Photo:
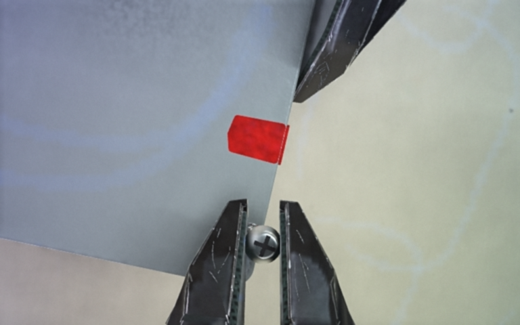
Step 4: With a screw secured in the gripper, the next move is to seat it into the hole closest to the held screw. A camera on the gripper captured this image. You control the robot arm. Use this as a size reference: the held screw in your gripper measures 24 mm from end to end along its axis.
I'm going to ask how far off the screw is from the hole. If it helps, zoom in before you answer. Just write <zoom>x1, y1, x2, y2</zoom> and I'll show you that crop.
<zoom>190, 155, 360, 325</zoom>
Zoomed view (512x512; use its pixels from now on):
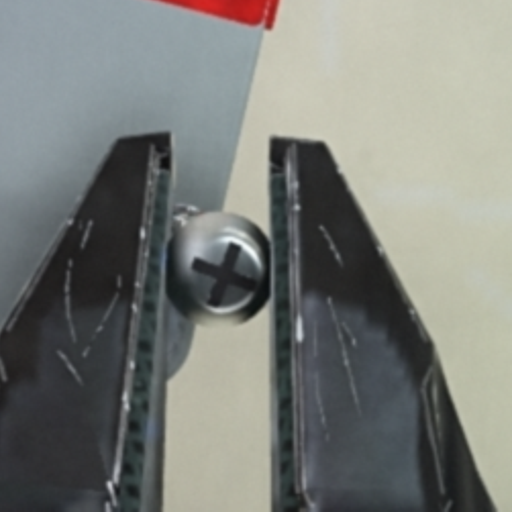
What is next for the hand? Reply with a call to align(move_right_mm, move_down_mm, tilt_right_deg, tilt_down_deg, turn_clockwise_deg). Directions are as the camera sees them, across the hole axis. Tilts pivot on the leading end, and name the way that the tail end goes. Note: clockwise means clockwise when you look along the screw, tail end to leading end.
align(-3.9, 7.4, 0, 0, 0)
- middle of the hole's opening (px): [125, 326]
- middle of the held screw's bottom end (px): [178, 230]
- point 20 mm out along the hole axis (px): [149, 380]
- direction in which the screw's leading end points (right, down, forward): [-0.13, 0.01, 0.99]
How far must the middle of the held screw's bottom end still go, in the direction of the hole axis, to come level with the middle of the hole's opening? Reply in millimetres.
Unclear when looking along the axis: about 0 to 13 mm. A look from the side would settle it.
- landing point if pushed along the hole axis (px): [176, 228]
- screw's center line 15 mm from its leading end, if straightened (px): [203, 257]
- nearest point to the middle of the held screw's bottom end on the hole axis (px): [127, 330]
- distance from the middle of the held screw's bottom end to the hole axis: 8.4 mm
